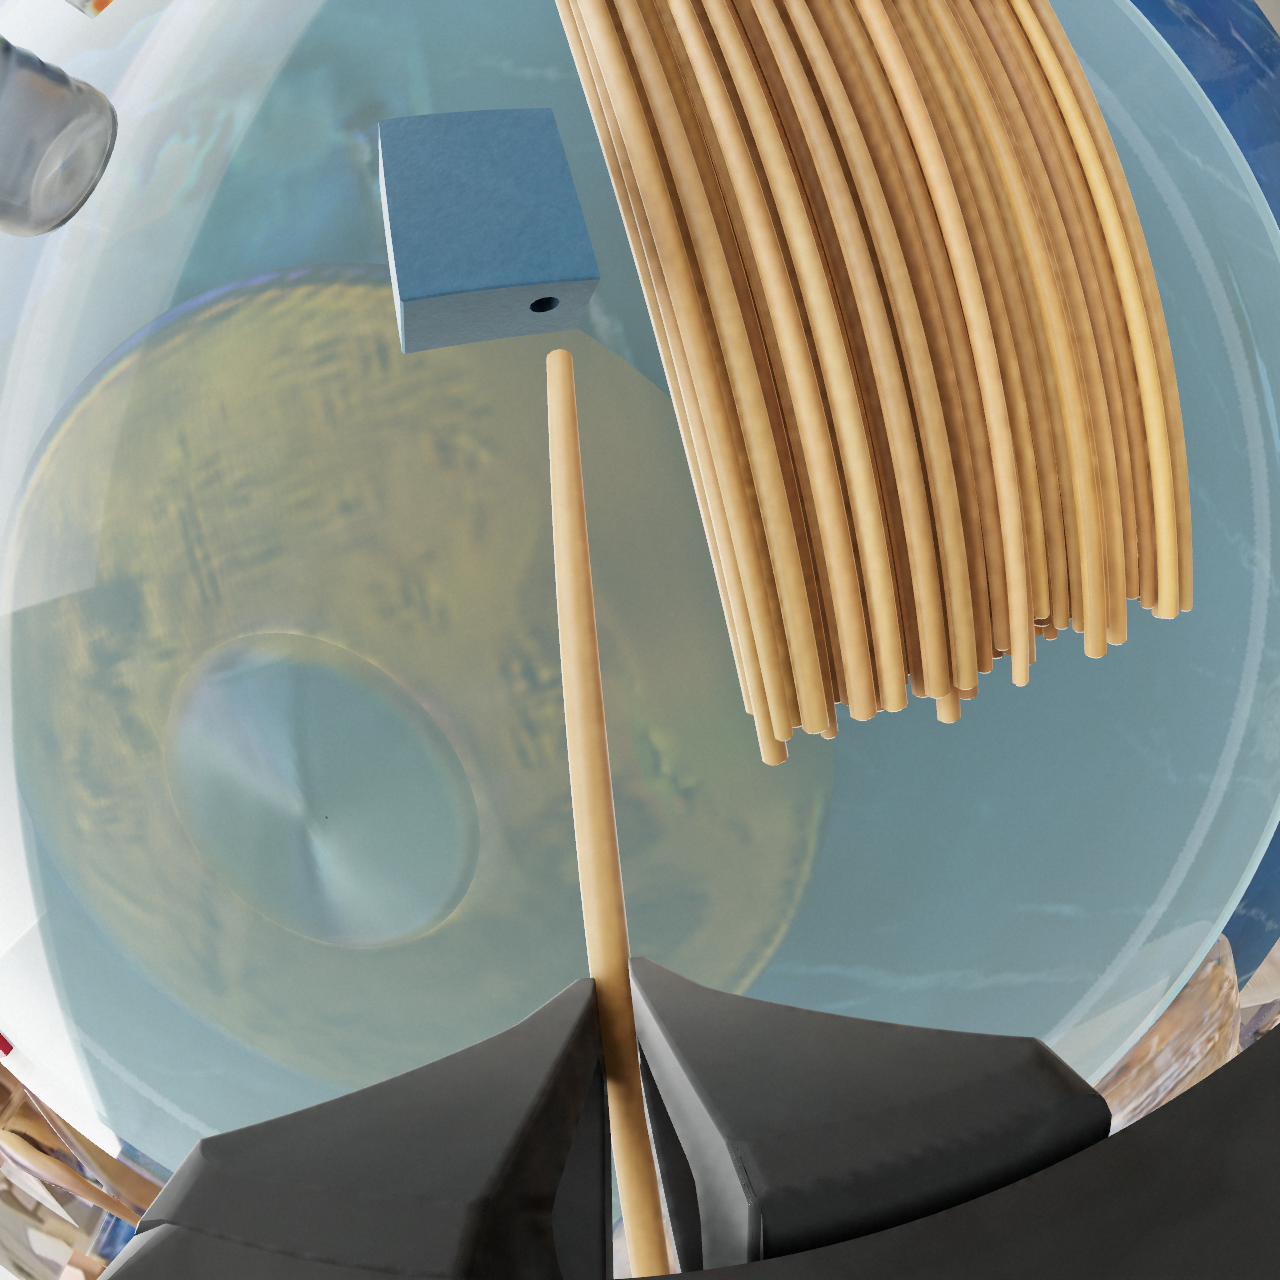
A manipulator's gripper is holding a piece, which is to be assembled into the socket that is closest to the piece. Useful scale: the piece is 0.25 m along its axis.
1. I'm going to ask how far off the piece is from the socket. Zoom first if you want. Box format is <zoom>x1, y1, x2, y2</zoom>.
<zoom>400, 250, 640, 490</zoom>
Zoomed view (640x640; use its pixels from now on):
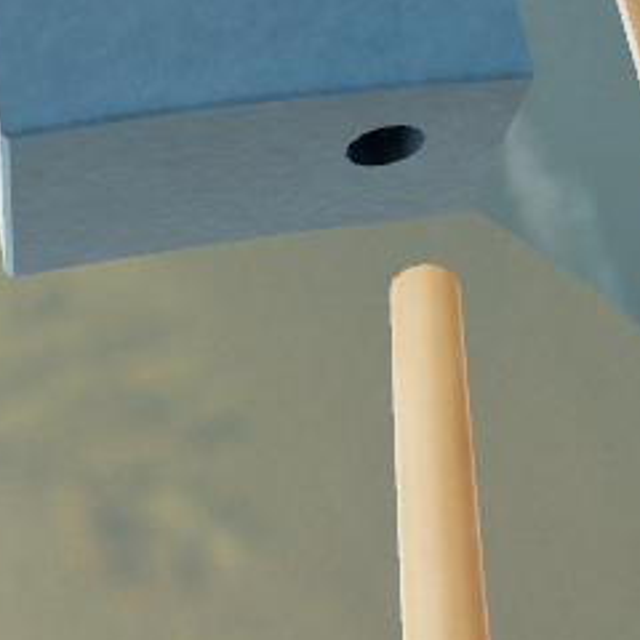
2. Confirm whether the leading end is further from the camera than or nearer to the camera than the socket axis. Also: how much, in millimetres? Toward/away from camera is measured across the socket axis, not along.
4.1 mm nearer
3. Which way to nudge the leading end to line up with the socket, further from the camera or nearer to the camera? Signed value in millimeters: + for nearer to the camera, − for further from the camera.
-4.1
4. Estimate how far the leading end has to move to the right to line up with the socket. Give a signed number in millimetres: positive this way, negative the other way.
-0.5
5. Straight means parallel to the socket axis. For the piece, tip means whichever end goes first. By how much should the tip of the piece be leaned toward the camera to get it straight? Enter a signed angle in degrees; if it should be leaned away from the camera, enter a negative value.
17°
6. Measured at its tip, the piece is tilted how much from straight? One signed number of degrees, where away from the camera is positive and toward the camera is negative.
+17°
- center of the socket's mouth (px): (385, 146)
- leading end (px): (424, 279)
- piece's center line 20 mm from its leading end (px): (436, 491)
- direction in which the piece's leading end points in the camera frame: [-0.10, -0.96, 0.26]
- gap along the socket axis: 14.7 mm
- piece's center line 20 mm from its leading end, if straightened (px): (482, 518)
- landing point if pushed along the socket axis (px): (385, 121)
